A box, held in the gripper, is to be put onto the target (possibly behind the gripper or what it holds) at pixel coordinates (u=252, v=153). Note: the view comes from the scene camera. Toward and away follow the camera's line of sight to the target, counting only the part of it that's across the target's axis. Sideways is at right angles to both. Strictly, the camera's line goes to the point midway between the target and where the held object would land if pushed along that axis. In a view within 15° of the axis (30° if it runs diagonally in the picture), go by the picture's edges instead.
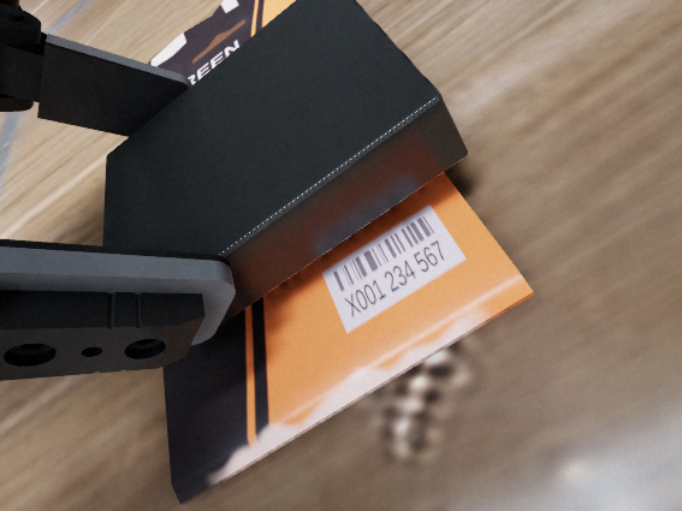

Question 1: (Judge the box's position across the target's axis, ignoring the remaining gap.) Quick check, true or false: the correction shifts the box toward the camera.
False
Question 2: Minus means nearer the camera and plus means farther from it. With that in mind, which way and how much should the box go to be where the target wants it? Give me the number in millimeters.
+25.4 mm
